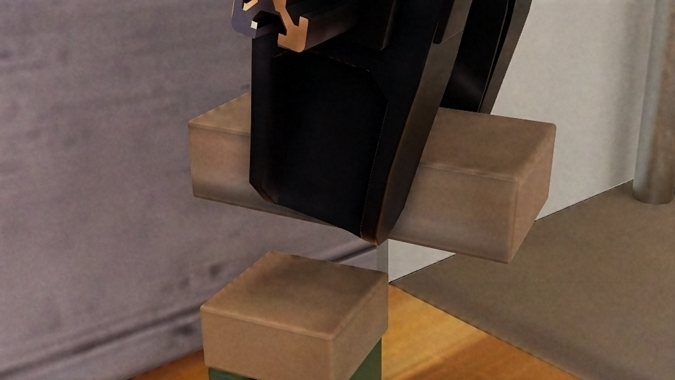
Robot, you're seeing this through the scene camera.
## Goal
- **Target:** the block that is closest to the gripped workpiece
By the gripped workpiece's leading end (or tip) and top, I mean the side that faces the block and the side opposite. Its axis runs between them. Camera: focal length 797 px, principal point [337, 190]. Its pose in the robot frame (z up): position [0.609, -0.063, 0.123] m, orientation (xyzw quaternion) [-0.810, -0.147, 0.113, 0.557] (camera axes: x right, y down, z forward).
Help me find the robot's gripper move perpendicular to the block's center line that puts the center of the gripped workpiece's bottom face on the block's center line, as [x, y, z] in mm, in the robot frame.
[-17.5, 4.3, 0.0]
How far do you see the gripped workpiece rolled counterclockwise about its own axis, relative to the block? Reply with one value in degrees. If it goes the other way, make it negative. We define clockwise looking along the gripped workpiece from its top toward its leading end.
-0.6
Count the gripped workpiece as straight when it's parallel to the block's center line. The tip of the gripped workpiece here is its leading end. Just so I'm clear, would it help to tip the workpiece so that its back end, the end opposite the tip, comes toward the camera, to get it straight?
No
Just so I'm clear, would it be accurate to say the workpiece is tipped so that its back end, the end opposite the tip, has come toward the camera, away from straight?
Yes
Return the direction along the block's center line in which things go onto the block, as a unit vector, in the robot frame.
[0.00, 0.00, -1.00]
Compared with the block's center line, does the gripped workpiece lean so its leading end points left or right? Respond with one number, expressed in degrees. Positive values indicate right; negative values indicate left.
-1.3
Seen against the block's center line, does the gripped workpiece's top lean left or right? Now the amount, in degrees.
Right, 1.3°
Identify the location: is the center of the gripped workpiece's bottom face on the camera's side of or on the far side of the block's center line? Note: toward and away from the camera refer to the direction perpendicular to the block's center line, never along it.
Camera's side
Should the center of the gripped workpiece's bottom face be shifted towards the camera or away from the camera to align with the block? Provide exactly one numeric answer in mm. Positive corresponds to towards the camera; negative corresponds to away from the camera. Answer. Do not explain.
-11
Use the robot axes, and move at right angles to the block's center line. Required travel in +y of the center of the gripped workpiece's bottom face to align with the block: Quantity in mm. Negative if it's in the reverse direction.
4
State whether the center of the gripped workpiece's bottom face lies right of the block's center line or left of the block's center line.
Right
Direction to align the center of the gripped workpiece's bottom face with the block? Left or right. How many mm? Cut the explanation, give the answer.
Left, 15 mm
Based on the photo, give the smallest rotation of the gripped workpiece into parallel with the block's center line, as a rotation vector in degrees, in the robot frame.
[-2, -2, 0]
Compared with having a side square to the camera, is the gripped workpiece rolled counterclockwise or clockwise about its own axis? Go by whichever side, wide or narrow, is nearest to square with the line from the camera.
Clockwise
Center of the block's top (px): [297, 288]
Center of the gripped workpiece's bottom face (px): [370, 198]
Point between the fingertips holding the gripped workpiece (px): [374, 178]
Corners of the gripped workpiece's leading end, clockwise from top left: [191, 198], [269, 149], [548, 199], [509, 266]
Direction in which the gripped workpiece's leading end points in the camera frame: [0.00, 0.92, 0.40]
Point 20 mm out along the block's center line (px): [293, 198]
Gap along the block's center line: 24 mm
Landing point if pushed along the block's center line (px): [370, 311]
